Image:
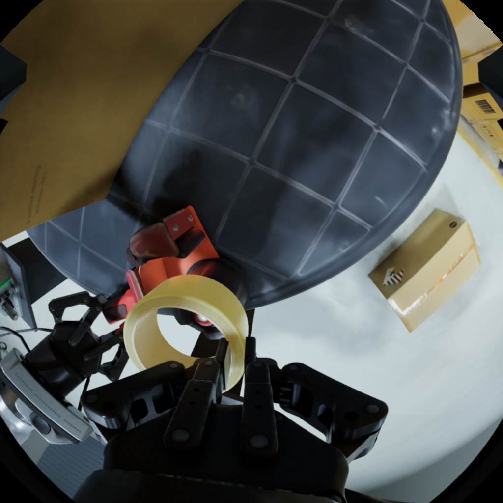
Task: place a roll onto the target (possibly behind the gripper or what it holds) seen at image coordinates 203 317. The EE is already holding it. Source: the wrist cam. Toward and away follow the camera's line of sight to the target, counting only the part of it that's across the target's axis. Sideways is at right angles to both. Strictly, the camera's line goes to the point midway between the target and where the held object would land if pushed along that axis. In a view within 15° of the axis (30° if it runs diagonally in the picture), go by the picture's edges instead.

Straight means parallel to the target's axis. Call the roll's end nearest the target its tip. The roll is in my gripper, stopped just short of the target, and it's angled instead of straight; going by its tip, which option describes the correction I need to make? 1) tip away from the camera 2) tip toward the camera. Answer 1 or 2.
2

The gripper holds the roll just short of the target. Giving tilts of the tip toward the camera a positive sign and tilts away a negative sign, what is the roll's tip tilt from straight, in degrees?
-13°

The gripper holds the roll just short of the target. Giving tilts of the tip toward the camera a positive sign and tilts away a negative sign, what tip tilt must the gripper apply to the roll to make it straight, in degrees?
+13°

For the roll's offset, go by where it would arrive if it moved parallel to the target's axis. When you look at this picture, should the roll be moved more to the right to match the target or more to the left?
right

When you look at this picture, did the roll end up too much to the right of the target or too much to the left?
left

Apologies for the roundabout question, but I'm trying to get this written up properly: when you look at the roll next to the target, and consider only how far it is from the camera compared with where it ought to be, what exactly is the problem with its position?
It's too close to the camera
